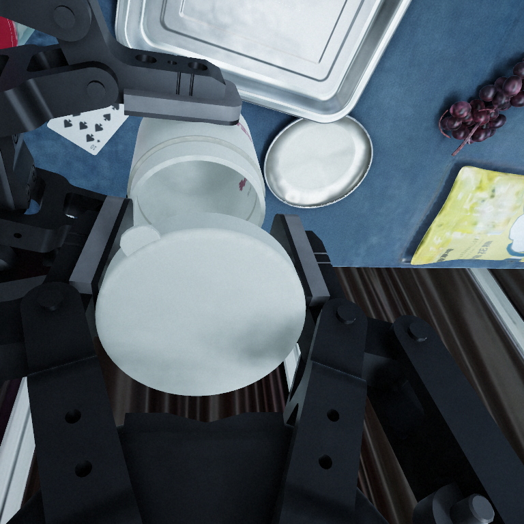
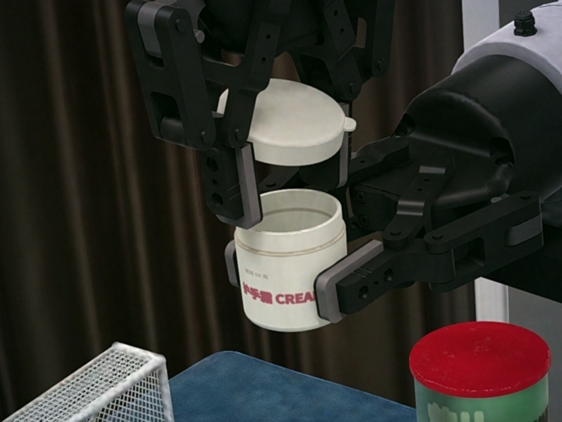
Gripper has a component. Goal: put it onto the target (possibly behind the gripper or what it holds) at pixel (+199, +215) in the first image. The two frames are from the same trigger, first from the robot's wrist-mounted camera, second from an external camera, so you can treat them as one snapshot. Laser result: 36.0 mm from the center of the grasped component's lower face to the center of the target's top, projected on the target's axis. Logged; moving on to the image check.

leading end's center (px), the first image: (203, 300)
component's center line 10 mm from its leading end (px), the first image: (204, 323)
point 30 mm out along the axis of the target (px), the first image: (202, 283)
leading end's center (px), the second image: (278, 131)
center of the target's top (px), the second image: (288, 210)
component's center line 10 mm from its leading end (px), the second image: (282, 110)
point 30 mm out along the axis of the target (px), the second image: (281, 144)
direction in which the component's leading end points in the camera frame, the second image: [-0.14, 0.82, 0.55]
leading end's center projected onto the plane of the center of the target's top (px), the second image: (286, 210)
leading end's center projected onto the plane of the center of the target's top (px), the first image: (199, 216)

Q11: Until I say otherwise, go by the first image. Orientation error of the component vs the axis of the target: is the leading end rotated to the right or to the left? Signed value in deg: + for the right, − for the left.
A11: 0.3

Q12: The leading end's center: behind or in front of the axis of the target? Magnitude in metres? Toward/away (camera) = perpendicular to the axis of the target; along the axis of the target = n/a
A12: behind, 0.001 m

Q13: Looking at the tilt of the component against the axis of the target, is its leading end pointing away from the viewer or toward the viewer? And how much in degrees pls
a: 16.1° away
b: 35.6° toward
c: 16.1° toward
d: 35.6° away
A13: a
